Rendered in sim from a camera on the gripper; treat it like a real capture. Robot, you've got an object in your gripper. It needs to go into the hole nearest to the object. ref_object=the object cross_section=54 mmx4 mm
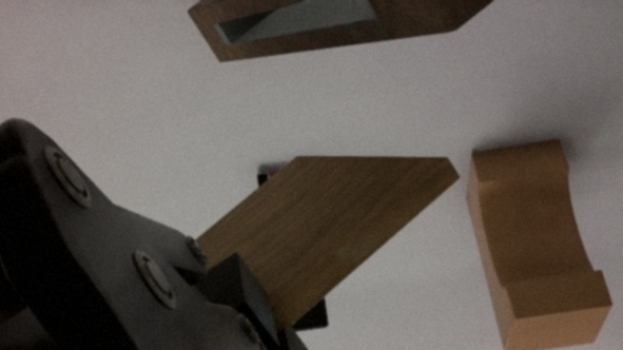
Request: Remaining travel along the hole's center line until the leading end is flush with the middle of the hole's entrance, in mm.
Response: 2.5 mm
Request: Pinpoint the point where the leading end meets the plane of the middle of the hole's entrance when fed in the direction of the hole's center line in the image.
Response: [378, 155]
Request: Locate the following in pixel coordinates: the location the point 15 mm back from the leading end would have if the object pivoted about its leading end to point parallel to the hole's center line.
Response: [301, 217]
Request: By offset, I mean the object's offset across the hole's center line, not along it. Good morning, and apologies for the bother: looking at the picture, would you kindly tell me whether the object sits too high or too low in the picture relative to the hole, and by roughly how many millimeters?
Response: Too low, by 28.0 mm
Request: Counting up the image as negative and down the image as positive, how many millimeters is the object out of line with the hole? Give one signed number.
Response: +28.0 mm
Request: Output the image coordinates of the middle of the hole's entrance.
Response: [281, 21]
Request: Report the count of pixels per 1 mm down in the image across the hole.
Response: 6.0
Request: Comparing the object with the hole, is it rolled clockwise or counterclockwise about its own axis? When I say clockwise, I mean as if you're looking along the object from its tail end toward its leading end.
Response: counterclockwise
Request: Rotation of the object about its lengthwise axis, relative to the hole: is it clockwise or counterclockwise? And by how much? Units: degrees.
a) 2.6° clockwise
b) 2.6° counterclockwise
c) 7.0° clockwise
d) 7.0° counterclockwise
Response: b
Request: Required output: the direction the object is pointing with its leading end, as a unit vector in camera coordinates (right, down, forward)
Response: [0.75, -0.62, 0.21]
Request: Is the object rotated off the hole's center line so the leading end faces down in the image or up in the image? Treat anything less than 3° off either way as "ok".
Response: ok
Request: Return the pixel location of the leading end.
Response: [367, 164]
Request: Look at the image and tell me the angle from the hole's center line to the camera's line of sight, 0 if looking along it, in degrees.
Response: 67.7°
